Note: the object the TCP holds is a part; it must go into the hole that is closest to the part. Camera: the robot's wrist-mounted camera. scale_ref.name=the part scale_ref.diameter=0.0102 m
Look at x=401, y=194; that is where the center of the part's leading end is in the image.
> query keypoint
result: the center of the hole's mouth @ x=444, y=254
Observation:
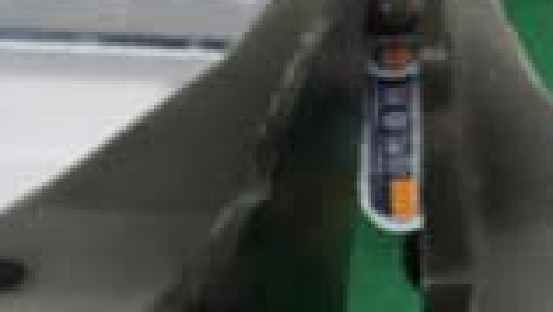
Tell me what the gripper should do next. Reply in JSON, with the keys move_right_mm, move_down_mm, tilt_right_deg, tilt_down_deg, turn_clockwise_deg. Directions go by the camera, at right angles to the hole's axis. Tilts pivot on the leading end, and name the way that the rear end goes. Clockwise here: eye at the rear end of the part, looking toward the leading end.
{"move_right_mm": 5.5, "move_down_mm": 7.0, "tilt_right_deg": 1, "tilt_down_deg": 26, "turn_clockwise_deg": 0}
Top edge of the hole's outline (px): x=444, y=207
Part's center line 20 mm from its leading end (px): x=396, y=109
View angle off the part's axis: 27 deg
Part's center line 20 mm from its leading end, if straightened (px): x=399, y=189
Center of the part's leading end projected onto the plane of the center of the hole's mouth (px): x=401, y=195
